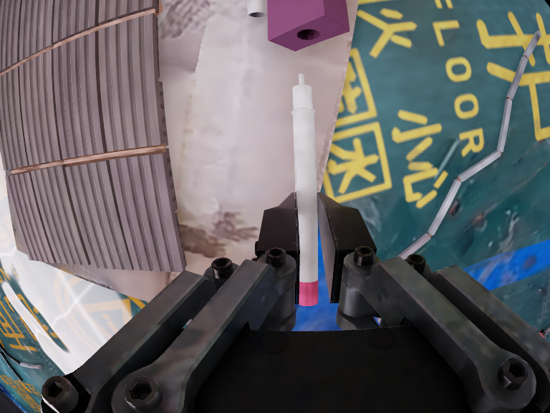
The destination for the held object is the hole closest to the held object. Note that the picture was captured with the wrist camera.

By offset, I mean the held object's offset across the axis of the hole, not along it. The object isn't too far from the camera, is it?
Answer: No, it isn't.
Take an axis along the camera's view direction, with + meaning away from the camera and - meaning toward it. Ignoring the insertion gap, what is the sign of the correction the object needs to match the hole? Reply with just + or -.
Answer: +
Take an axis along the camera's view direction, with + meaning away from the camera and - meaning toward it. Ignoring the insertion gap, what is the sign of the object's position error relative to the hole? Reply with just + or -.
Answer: -
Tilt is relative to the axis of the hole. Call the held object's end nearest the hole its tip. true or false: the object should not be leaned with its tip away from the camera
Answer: true
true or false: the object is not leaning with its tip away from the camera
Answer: false
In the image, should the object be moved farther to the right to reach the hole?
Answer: Yes
